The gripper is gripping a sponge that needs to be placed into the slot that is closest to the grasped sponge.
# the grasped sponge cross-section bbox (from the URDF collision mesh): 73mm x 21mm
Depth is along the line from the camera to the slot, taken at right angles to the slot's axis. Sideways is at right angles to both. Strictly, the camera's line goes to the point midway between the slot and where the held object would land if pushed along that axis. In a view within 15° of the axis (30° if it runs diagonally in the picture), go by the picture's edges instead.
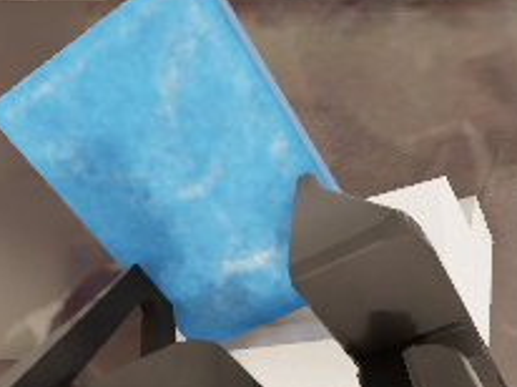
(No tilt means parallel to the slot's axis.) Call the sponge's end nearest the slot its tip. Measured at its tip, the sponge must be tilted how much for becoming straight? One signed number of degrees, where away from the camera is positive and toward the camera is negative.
+4°

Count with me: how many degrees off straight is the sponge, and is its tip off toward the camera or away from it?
4 degrees, toward the camera.

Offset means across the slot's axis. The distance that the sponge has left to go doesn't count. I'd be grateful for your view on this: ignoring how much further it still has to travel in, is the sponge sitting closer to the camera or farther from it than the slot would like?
closer

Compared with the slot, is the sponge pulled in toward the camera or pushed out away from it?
Pulled in

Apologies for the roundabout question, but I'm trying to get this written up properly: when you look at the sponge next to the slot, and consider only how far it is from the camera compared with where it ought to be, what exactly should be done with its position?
Move it farther from the camera

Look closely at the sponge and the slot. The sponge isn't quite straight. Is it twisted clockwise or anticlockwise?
anticlockwise

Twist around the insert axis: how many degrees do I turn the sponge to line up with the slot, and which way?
18°, clockwise

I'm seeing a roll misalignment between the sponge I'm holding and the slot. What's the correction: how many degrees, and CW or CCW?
18° CW
